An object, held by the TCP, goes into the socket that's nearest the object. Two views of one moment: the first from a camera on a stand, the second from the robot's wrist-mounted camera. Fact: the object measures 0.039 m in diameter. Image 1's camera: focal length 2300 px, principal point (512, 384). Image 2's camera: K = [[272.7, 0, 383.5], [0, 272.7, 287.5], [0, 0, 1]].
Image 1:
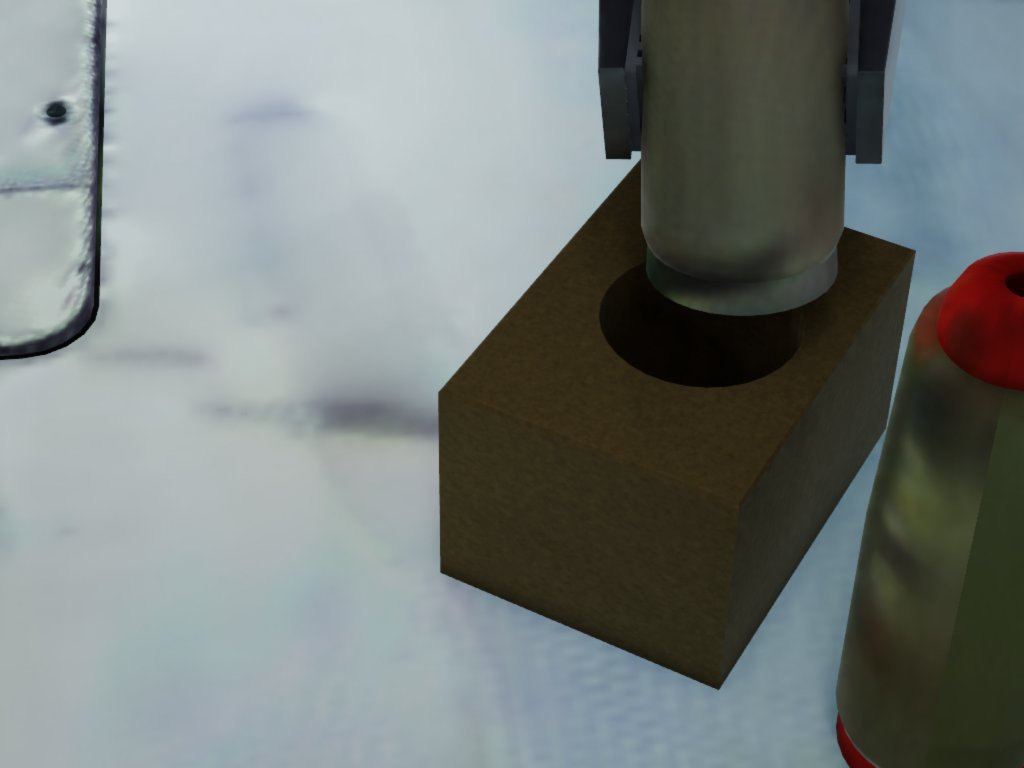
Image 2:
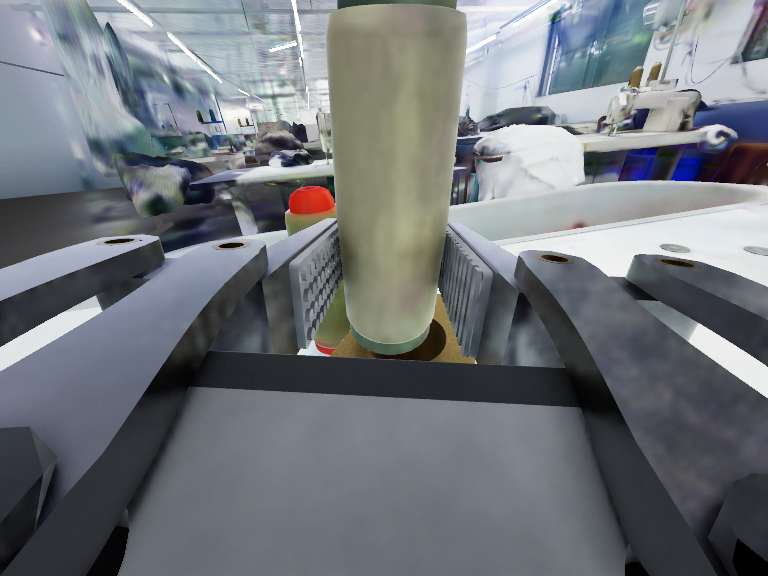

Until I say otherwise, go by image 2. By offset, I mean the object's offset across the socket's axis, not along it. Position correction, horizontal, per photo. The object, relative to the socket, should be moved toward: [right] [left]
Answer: Right

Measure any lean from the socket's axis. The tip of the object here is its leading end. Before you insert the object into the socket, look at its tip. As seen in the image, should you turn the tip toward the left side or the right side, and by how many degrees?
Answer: The right side, 4.0 degrees

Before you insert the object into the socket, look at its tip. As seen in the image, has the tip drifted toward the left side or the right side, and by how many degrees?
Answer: The left side, 4.0 degrees

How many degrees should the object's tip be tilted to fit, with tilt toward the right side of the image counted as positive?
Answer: 4.0°

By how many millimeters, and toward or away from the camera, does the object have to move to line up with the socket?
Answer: 2.9 mm away from the camera.

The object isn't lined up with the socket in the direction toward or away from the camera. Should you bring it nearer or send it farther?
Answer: Farther

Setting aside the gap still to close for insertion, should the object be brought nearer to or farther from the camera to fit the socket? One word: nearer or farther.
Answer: farther

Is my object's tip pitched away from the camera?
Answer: Yes.

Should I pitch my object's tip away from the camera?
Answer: No.
